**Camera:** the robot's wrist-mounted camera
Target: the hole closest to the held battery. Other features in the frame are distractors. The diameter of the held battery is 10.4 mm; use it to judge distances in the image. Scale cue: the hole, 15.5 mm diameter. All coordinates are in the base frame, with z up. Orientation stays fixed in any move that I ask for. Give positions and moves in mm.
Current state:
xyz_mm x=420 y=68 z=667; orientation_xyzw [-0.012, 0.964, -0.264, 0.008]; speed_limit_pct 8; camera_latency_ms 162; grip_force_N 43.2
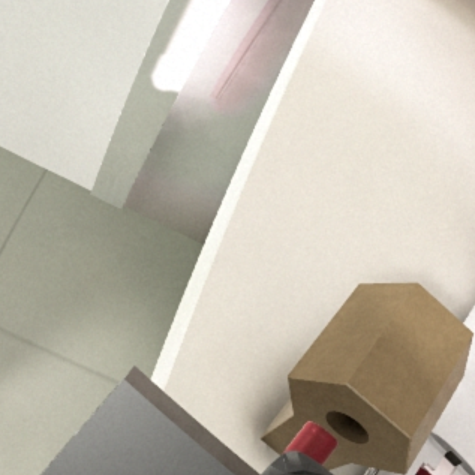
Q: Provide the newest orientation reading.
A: [-0.012, 0.964, -0.264, 0.008]
